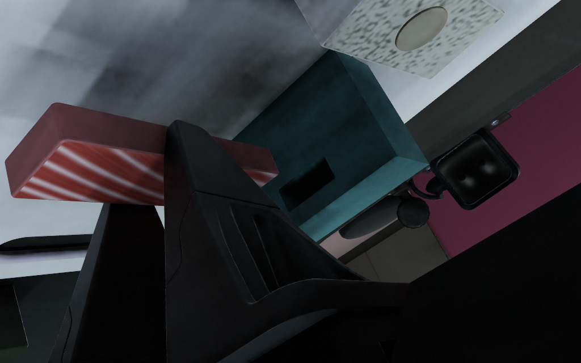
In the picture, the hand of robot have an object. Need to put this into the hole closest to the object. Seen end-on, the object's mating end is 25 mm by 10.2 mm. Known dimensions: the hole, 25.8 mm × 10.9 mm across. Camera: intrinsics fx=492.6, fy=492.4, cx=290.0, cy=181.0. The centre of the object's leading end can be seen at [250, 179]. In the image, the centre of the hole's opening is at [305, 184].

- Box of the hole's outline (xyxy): [278, 154, 335, 212]
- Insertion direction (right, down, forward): [0.60, 0.07, 0.79]
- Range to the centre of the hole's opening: 19.6 cm
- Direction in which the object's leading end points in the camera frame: [0.59, 0.08, 0.81]
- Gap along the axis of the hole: 32 mm
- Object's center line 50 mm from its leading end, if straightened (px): [124, 166]
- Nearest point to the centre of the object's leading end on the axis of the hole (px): [251, 178]
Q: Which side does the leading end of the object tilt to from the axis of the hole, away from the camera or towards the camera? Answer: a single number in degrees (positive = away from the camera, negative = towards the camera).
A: 1
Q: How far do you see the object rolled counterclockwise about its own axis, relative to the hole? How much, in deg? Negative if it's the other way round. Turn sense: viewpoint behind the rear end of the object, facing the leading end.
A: -2
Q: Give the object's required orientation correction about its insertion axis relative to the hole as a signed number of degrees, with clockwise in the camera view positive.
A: -2°
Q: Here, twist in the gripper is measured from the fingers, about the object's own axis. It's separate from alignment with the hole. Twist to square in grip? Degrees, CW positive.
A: -3°
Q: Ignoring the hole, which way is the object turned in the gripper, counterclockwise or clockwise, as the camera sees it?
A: It's turned clockwise in the gripper.
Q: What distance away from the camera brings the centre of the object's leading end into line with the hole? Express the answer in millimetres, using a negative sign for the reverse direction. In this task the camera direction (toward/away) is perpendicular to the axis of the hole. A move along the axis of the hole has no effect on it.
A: 0
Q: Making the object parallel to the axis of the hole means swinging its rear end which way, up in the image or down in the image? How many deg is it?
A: Down, 1°
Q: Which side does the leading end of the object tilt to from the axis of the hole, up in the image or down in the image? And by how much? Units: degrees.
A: Down, 1°
